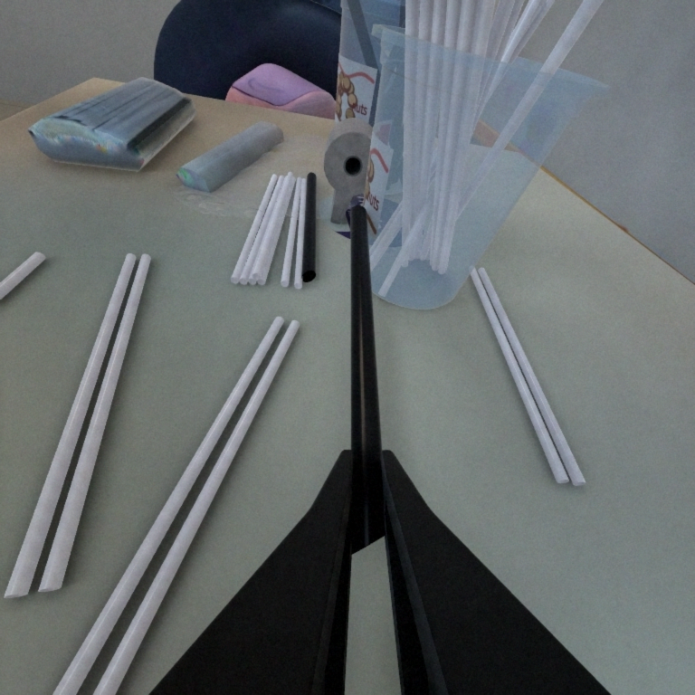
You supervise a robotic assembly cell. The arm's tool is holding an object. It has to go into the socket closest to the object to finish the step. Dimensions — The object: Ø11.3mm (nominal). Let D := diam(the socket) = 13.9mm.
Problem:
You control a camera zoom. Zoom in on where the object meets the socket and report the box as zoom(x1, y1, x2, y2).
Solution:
zoom(300, 150, 430, 280)
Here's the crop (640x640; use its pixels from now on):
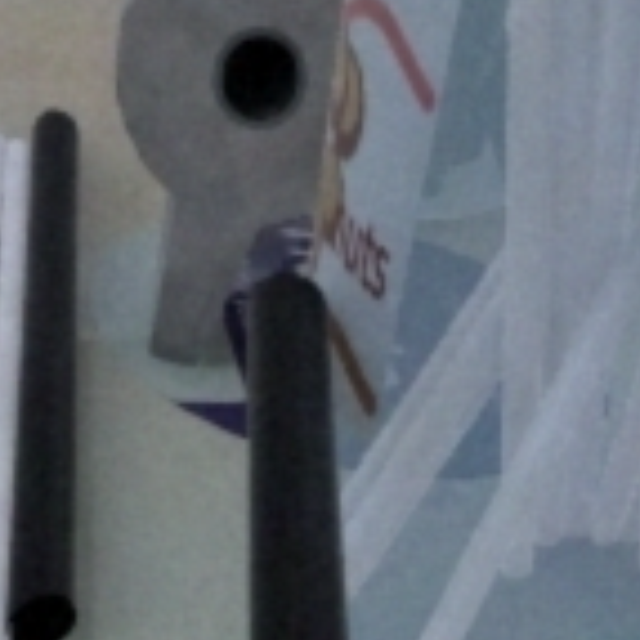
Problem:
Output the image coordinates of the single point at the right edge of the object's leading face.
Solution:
(327, 310)
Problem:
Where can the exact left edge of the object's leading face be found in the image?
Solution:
(247, 313)
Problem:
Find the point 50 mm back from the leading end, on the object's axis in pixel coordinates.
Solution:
(294, 517)
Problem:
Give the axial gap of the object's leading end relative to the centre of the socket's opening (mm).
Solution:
93.3 mm
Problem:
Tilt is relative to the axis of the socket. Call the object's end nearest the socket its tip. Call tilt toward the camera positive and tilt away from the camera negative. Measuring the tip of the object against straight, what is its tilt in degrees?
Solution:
+2°
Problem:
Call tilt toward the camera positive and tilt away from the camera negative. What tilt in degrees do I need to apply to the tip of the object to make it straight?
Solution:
-2°
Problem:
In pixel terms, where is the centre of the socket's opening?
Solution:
(259, 79)
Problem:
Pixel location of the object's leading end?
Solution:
(287, 312)
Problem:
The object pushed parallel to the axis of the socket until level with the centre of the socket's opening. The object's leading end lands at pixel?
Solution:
(278, 77)
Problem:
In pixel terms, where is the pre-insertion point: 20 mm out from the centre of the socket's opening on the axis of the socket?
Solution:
(260, 120)
